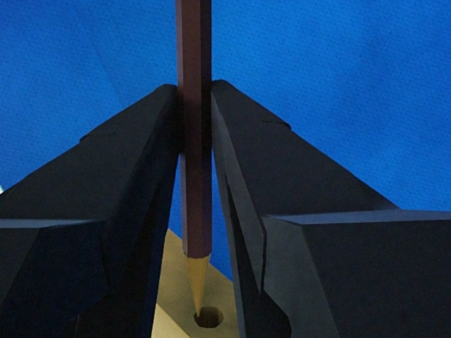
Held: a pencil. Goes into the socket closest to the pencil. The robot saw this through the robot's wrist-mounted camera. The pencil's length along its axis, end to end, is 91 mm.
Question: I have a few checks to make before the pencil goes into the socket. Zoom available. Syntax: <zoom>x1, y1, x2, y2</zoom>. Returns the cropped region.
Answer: <zoom>120, 188, 270, 338</zoom>
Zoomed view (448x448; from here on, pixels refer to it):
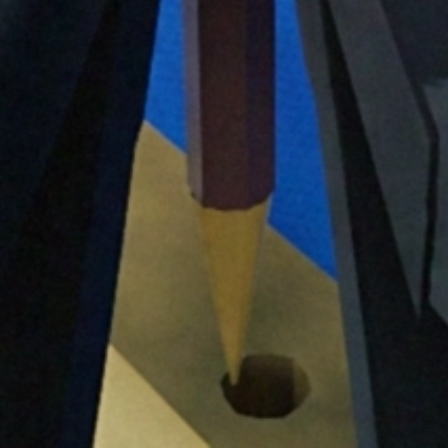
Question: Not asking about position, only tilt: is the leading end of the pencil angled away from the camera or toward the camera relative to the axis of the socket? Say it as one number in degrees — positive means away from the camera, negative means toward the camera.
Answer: -5.0
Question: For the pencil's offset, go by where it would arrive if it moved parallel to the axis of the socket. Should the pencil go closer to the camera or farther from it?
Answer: Farther
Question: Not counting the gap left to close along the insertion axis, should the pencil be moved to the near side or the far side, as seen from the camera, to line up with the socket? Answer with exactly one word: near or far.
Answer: far
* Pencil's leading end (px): (234, 382)
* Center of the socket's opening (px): (265, 385)
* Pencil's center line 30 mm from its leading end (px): (229, 79)
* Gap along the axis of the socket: 2.9 mm
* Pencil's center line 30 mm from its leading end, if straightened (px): (227, 98)
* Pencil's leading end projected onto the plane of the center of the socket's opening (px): (234, 406)
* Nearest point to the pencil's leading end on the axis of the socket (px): (265, 361)
